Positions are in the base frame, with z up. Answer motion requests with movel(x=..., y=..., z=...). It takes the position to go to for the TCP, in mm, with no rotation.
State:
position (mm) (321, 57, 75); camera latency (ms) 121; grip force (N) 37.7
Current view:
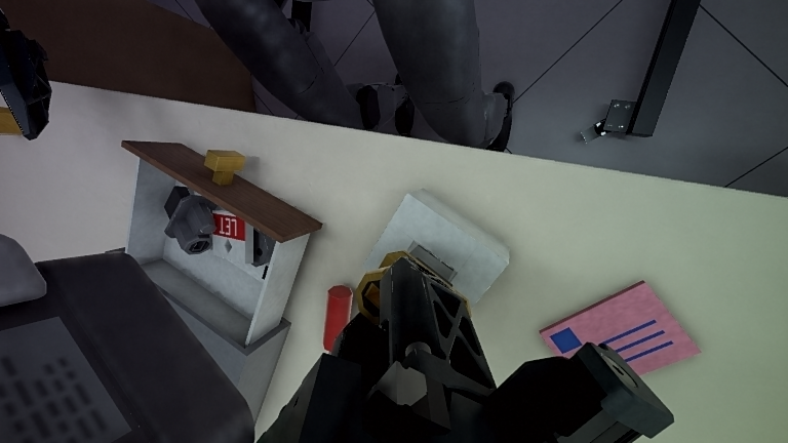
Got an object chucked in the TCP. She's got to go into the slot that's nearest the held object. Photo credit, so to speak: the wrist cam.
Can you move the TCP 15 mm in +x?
movel(x=336, y=57, z=75)
